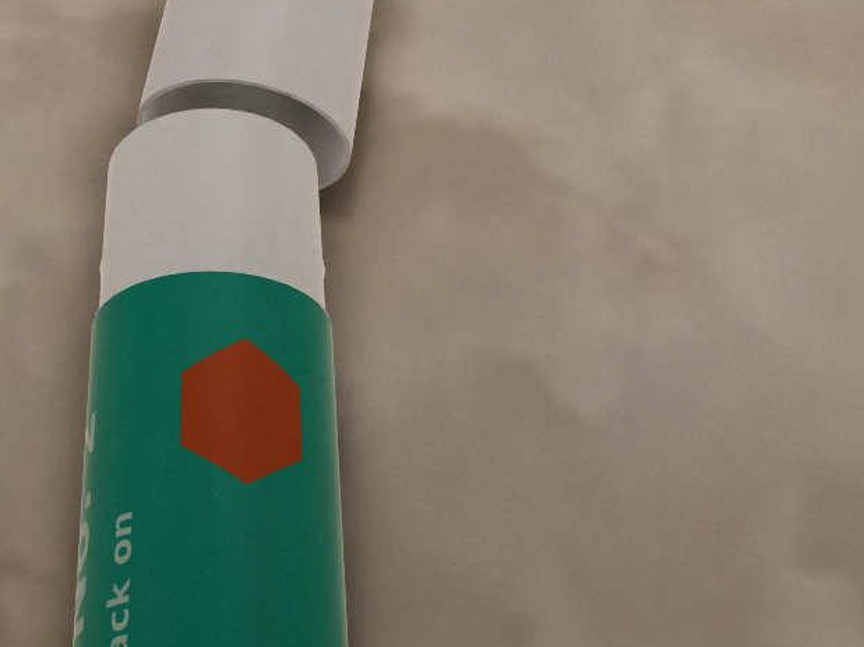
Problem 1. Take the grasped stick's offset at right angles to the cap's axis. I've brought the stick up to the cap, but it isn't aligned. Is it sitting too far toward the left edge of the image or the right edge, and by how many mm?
The left edge, 2.1 mm
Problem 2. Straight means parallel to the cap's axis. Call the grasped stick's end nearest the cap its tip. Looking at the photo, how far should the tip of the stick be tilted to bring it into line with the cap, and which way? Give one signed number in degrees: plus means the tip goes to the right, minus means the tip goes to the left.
9°
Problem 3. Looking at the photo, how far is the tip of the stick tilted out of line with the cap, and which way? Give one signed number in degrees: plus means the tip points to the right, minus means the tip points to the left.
-9°
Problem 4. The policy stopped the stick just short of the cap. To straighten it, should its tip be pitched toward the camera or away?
Its tip should be pitched toward the camera.
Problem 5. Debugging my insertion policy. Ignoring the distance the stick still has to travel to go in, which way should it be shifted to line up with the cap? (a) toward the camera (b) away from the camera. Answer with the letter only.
b
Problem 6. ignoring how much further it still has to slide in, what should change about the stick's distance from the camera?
make it farther
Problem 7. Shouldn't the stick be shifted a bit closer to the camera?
No
